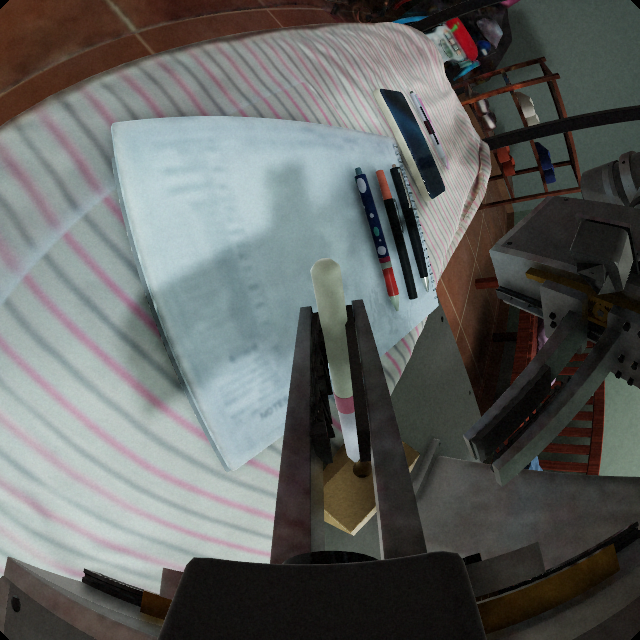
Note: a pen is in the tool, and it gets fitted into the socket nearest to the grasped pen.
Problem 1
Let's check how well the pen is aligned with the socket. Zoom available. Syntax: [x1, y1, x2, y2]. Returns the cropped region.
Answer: [310, 400, 410, 500]
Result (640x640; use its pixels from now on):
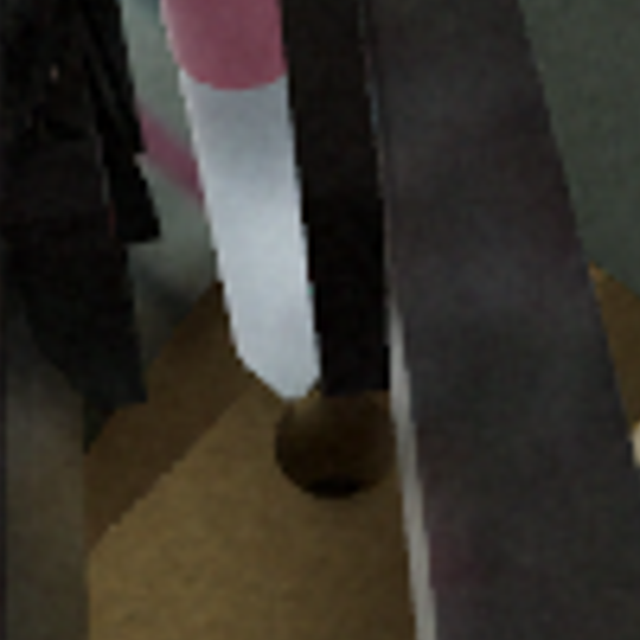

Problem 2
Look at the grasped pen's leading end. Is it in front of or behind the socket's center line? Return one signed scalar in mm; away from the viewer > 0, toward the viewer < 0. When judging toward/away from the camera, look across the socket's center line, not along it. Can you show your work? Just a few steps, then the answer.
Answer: Leading end at (293, 384), socket at (336, 443)
Gap along the axis ≈ 1.7 mm
Pushed straight in, it lands at (294, 389)
Its miss has a component of 57.4 px away from the viewer
Scale that way ≈ 10.01 px/mm
Offset = 57.4 / 10.01 = 5.7 mm
=> +5.7

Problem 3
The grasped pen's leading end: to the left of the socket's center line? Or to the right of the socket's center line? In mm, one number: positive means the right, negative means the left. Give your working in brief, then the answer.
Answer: Leading end at (293, 384), socket at (336, 443)
Gap along the axis ≈ 1.7 mm
Pushed straight in, it lands at (294, 389)
Its miss has a component of 37.8 px to the left
Scale that way ≈ 10.77 px/mm
Offset = 37.8 / 10.77 = 3.5 mm
=> -3.5

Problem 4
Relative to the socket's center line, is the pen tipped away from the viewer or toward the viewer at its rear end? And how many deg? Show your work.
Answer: Leading end at (293, 384)
50 mm back along its center line: (253, 122)
If it were straight, that would be at (270, 192)
The difference has a component of 73.0 px away from the viewer
At about 12.69 px/mm, that's 73.0 / 12.69 = 5.8 mm
Its rear end leans asin(5.8 / 50) = 7° that way, so its leading end points toward the viewer
=> 7° away
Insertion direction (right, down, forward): [0.13, 0.67, 0.73]
